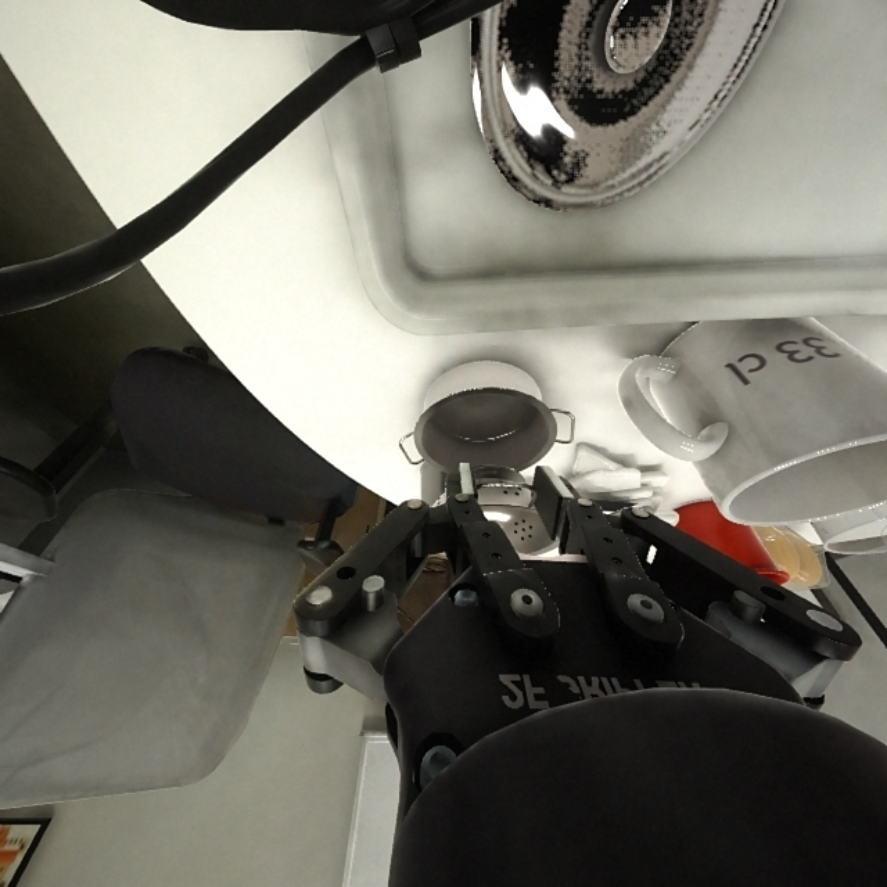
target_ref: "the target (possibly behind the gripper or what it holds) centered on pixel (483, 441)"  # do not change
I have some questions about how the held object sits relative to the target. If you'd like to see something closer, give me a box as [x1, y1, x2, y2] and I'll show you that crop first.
[400, 340, 610, 550]
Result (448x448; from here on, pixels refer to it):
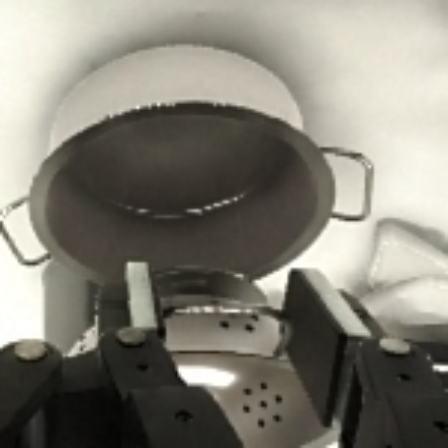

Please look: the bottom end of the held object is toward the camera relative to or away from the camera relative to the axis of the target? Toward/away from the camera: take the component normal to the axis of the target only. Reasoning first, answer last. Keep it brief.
Leading end at (185, 309), target at (178, 216)
Gap along the axis ≈ 19.2 mm
Pushed straight in, it lands at (182, 264)
Its miss has a component of 48.2 px away from the camera
Scale that way ≈ 1.7 px/mm
Offset = 48.2 / 1.7 = 28.4 mm
Answer: Away

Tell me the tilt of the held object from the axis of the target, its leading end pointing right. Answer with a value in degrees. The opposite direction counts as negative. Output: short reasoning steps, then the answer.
Leading end at (185, 309)
20 mm back along its center line: (188, 363)
If it were straight, that would be at (188, 362)
The difference has a component of 0.8 px left
At about 3.06 px/mm, that's 0.8 / 3.06 = 0.3 mm
Its rear end leans asin(0.3 / 20) = 1° that way, so its leading end points right
Answer: +1

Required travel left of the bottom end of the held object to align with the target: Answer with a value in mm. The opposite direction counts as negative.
+0.1
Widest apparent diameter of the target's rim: 276 px
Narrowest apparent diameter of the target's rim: 173 px
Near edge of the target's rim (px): (171, 115)
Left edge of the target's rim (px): (45, 226)
